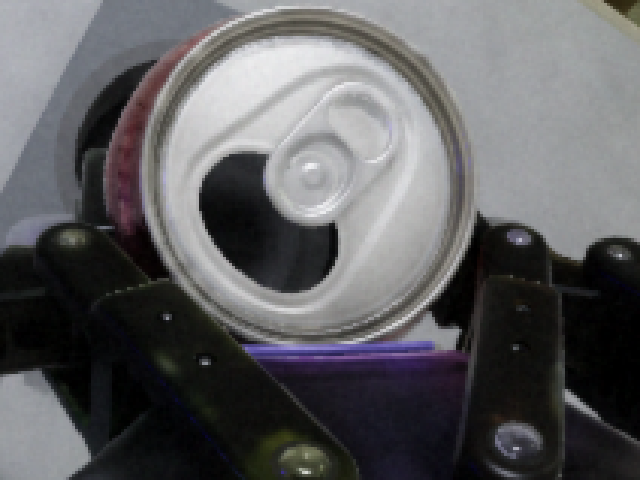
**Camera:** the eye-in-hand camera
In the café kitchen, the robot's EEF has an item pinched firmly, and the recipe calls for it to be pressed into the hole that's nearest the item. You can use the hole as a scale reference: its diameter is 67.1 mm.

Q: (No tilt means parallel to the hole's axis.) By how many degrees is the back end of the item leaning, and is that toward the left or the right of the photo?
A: 3.7°, toward the left.
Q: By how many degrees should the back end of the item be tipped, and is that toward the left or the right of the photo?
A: 3.7°, toward the right.
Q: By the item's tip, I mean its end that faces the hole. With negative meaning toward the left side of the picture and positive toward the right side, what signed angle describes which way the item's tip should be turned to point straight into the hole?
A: -3.7°
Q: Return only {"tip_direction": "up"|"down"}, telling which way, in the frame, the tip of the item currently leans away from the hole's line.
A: {"tip_direction": "up"}
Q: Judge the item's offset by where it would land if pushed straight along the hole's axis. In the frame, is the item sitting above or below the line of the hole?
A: Below
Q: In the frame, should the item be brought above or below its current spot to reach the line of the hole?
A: Above
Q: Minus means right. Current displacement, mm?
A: -11.3 mm
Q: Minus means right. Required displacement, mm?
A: 11.3 mm
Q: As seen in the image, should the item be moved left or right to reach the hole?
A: Left
